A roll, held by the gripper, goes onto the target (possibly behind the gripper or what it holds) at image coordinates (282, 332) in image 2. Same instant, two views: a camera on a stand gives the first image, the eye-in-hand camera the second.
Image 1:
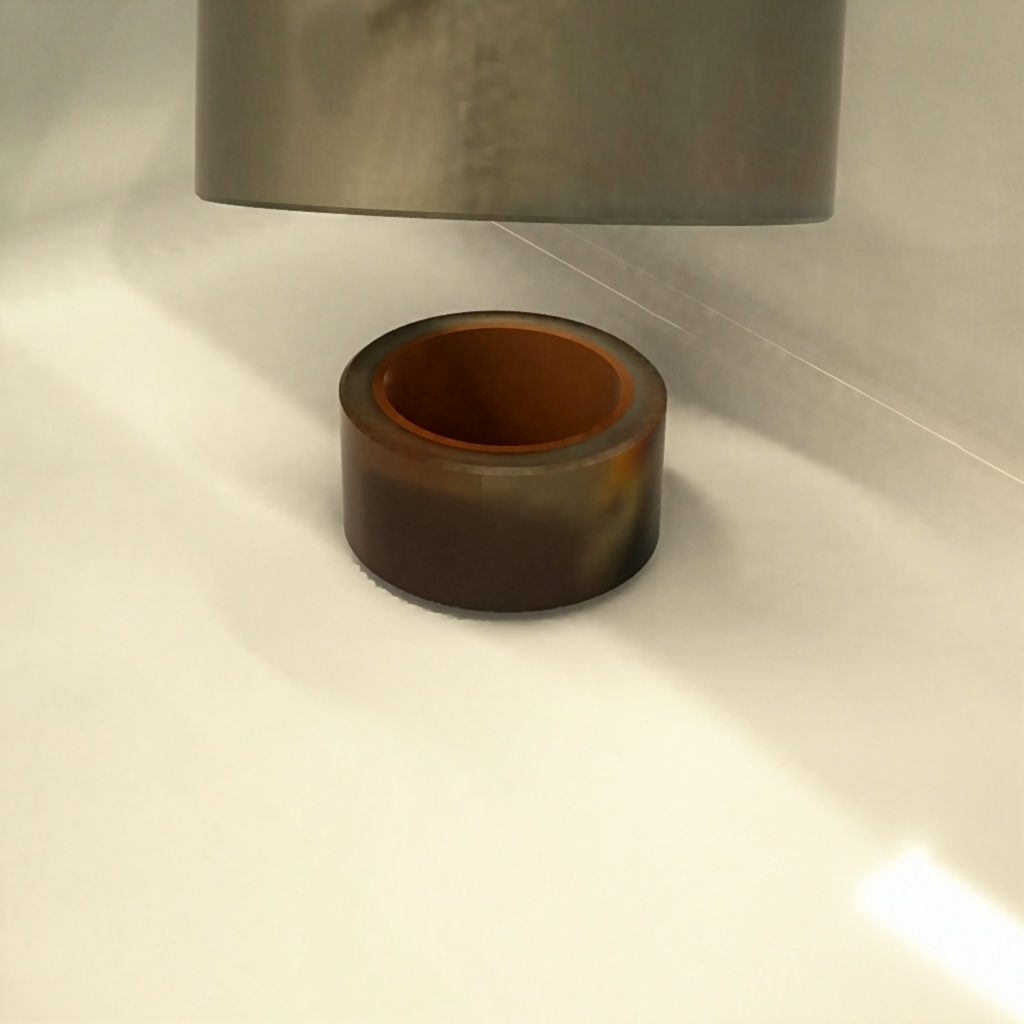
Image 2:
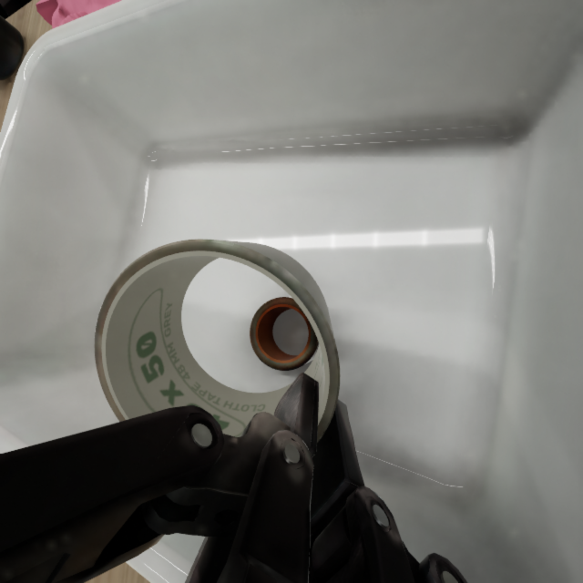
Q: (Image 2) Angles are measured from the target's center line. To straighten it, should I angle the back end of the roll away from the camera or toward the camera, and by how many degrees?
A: Away from the camera, 13.0 degrees
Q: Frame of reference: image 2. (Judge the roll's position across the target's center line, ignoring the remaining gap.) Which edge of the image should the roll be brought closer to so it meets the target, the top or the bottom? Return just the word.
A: bottom
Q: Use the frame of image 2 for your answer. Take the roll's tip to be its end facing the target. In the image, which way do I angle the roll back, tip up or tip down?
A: Tip down
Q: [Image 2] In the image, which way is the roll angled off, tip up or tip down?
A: Tip up
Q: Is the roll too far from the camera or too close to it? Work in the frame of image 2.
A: Too far from the camera, by 5.7 mm.
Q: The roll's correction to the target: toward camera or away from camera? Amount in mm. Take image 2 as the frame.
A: Toward camera, 5.7 mm.
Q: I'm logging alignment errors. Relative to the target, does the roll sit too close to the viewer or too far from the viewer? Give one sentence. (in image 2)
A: It sits too far from the viewer.
